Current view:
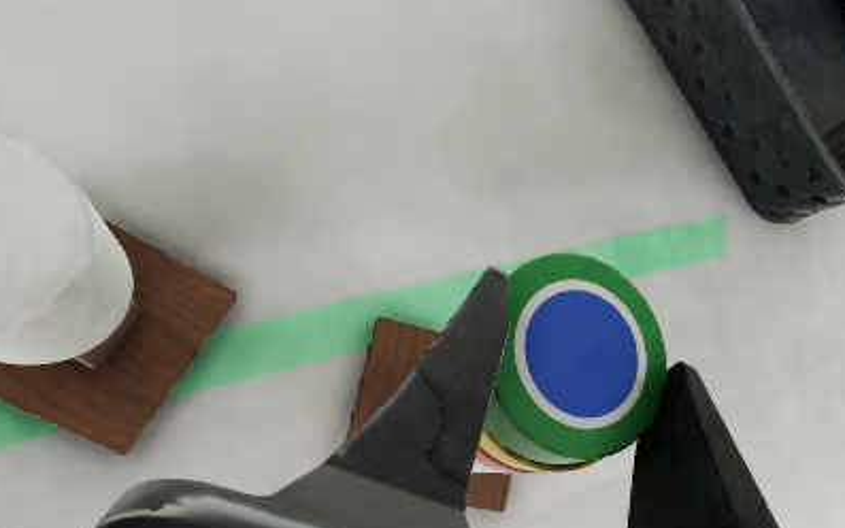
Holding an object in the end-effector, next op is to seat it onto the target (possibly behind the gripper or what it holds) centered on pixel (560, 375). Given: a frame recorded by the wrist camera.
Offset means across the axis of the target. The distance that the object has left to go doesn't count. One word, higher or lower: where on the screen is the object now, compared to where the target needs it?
higher
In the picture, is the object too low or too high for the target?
It's too high in the picture.
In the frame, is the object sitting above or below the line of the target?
Above
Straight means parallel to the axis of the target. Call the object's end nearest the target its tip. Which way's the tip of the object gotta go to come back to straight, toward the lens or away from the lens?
Away
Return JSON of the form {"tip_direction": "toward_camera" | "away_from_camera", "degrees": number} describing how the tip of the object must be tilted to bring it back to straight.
{"tip_direction": "away_from_camera", "degrees": 7}
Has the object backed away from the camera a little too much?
No
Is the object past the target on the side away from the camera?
No
